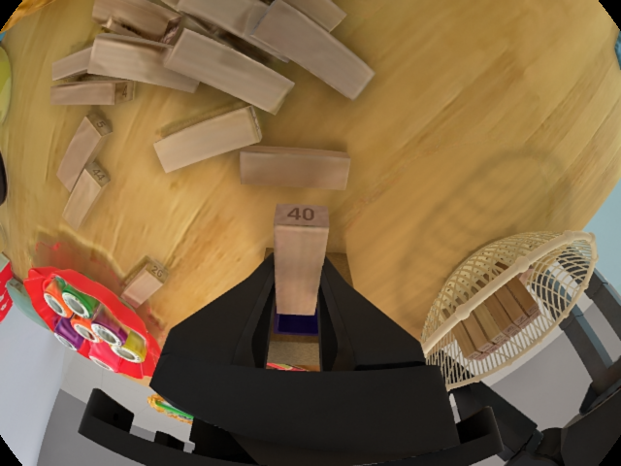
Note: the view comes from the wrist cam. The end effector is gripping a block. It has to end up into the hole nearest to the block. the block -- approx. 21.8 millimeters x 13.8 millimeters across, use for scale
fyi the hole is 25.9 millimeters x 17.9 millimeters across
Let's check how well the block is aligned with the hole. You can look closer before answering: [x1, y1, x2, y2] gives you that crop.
[190, 120, 410, 340]
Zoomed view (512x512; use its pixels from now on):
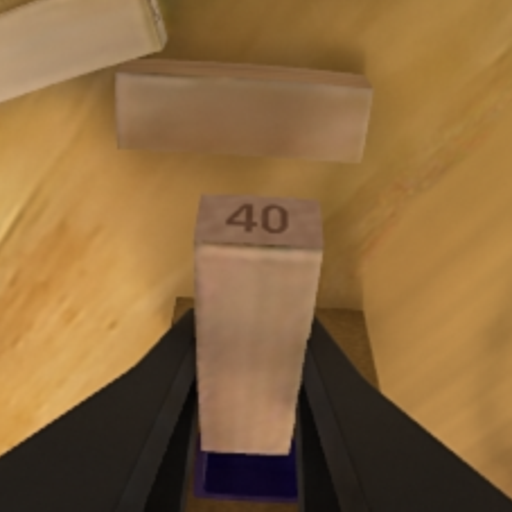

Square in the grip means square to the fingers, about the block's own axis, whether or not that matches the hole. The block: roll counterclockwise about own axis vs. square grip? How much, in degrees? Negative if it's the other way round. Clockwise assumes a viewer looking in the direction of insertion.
+1

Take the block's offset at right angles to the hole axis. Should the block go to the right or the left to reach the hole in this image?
The right

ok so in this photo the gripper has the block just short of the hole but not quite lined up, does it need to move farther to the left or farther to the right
farther to the right

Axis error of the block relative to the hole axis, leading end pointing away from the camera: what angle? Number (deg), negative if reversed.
+8

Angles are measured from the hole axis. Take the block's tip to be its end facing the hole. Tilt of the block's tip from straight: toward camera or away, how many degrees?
Away, 8°

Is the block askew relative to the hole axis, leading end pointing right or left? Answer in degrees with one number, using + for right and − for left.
+1

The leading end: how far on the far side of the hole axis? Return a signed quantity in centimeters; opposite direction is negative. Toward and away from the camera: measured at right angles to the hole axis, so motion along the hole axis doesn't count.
+0.60

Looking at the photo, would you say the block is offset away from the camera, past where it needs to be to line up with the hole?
Yes

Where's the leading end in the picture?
[245, 430]

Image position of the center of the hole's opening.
[255, 467]

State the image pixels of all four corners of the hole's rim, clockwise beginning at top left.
[206, 436], [304, 442], [308, 498], [202, 493]

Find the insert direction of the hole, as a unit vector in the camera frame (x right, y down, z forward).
[-0.11, 0.82, 0.55]

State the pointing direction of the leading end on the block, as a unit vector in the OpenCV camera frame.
[-0.08, 0.75, 0.66]

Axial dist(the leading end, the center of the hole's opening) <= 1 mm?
no

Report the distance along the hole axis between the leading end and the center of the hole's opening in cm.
0.66 cm

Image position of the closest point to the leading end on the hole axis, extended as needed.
[257, 451]

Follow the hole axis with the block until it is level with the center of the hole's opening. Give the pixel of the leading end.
[244, 446]

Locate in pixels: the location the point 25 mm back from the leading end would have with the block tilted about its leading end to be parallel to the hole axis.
[253, 359]
